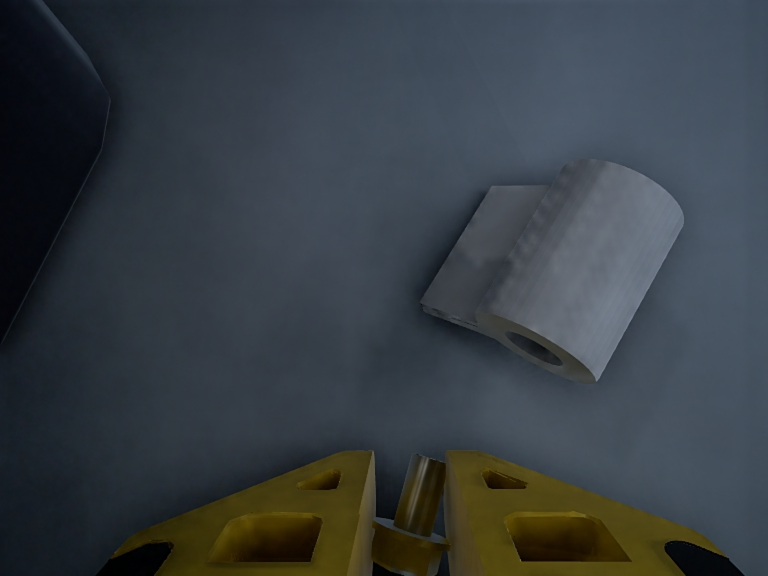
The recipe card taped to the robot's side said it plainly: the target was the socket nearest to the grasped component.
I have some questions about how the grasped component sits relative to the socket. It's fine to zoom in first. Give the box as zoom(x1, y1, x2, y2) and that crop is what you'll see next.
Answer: zoom(300, 226, 650, 576)
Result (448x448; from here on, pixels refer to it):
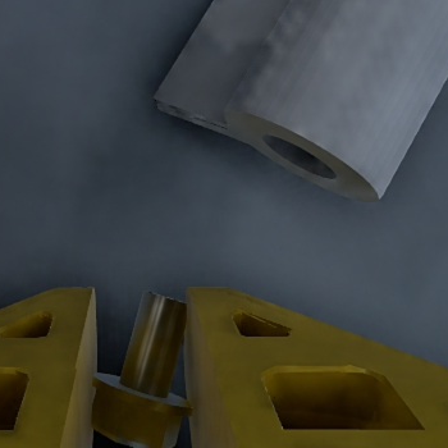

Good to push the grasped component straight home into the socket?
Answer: Not yet. Swing the grasped component's tail end 16° left, pivoting on its leading end. Shift the grasped component 4.9 mm right and 7.5 mm towards the camera. Then guide it straight in.

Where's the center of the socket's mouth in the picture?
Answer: (298, 157)

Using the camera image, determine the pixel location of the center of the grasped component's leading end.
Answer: (167, 297)

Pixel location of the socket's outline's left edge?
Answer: (261, 136)

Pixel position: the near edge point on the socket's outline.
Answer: (304, 149)

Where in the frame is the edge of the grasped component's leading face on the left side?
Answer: (143, 290)

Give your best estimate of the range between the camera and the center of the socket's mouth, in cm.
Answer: 9.6 cm

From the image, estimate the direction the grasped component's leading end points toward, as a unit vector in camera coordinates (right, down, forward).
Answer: [0.28, -0.93, 0.22]

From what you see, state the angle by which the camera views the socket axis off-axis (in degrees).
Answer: 78°

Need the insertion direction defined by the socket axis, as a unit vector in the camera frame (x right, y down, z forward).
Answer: [0.53, -0.83, 0.17]

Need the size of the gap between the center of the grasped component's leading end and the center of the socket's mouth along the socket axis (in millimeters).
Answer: 21.7 mm

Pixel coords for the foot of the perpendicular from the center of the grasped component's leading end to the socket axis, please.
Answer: (203, 321)

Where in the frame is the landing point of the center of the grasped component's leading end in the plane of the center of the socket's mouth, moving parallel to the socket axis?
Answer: (255, 147)
